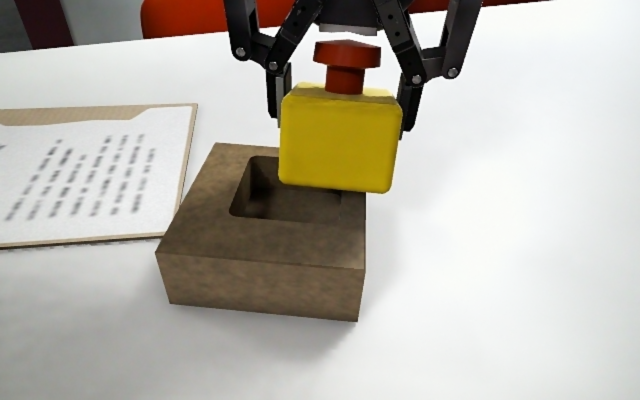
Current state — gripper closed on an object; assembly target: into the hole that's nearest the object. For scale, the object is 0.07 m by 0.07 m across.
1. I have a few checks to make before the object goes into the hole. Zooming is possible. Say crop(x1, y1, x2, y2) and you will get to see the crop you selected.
crop(100, 20, 460, 380)
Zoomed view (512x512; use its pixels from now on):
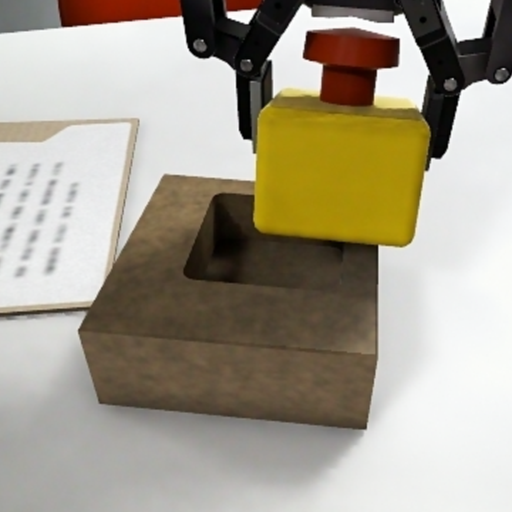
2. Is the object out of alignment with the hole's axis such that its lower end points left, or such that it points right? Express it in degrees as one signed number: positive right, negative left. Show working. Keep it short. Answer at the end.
Lower end at [334, 218]
50 mm back along its center line: [345, 113]
If it were straight, that would be at [342, 122]
The difference has a component of 4.5 px right
At about 2.28 px/mm, that's 4.5 / 2.28 = 2.0 mm
Its top leans asin(2.0 / 50) = 2° that way, so its lower end points left
Final answer: -2
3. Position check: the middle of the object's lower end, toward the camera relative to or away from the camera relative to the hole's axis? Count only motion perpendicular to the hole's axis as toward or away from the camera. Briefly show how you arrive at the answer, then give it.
Lower end at [334, 218], hole at [271, 237]
Gap along the axis ≈ 9.2 mm
Pushed straight in, it lands at [333, 233]
Its miss has a component of 6.0 px away from the camera
Scale that way ≈ 1.23 px/mm
Offset = 6.0 / 1.23 = 4.9 mm
Final answer: Away
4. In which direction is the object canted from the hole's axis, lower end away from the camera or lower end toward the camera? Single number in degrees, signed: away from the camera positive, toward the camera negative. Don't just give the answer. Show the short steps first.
If it were straight, the object would be seen about 55° from end-on
It's seen about 71° from end-on
Its top leans 71 - 55 = 16° away from the camera, so its lower end points toward the camera
Final answer: -16
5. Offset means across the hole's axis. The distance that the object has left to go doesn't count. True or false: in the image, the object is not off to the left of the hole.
True
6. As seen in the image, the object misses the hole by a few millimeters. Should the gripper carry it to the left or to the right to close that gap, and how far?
To the left, 30.4 mm
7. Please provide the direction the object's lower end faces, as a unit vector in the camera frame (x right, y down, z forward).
[-0.08, 0.92, 0.39]
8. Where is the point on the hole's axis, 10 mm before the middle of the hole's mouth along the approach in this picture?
[271, 220]
